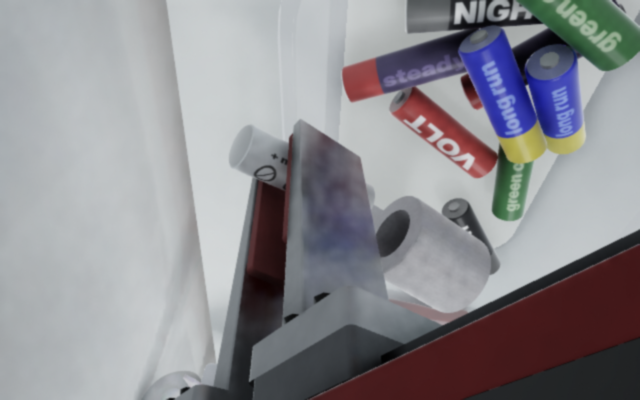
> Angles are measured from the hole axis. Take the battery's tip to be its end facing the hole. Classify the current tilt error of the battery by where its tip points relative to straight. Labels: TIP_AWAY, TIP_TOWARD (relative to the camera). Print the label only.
TIP_AWAY

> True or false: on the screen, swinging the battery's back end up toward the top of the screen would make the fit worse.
False

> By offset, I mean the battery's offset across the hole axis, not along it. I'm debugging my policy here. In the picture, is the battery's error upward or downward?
Upward

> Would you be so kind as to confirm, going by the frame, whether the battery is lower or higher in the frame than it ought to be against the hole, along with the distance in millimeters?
Higher, 4.1 mm

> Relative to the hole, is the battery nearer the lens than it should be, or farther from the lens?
Nearer

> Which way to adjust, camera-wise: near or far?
Far.
